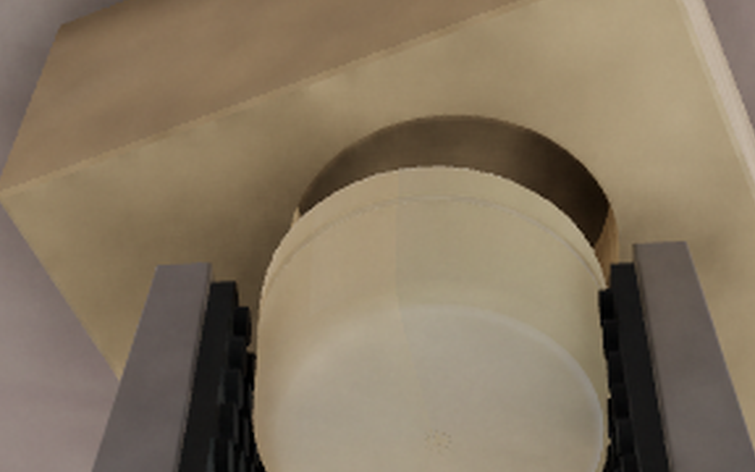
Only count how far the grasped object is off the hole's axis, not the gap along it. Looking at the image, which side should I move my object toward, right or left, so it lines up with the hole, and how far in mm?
Right, 1.8 mm
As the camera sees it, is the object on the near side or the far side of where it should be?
the near side
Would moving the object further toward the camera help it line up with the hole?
No
